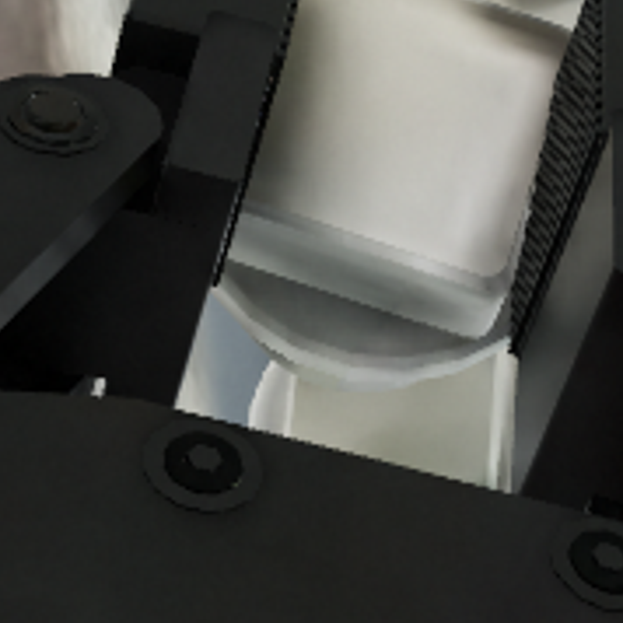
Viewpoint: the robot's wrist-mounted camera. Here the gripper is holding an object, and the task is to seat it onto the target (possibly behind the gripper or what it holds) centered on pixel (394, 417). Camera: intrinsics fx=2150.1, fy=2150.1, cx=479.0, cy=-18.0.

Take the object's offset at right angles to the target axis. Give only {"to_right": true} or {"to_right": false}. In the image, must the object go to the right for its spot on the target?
{"to_right": true}
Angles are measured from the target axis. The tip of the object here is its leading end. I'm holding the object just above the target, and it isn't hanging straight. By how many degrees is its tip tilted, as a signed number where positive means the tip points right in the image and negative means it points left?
-7°
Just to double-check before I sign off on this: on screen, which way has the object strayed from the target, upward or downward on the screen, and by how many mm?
Upward, 4.8 mm
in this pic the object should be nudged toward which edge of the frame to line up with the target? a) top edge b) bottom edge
b
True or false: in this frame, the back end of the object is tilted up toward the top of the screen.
True
